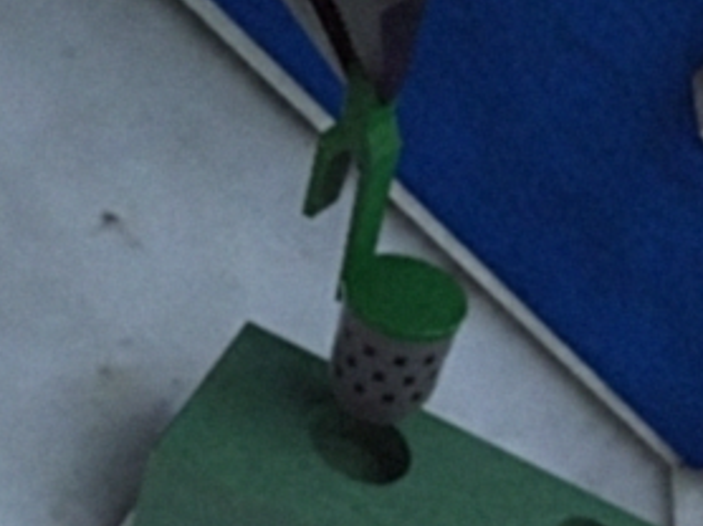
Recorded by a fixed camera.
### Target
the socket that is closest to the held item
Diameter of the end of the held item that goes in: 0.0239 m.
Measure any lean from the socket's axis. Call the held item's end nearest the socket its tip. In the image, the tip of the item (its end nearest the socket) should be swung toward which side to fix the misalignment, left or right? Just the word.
left
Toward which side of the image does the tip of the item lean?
Right
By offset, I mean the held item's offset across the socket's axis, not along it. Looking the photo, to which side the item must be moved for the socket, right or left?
Right
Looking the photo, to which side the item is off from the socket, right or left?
Left
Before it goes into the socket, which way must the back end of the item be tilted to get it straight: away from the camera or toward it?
The back end must be tilted 9° away from the camera.
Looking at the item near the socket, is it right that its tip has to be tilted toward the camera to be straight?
Yes
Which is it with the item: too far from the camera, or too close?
Too far from the camera, 6 mm.
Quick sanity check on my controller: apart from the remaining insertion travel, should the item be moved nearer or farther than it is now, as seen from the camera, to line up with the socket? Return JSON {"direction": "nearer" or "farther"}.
{"direction": "nearer"}
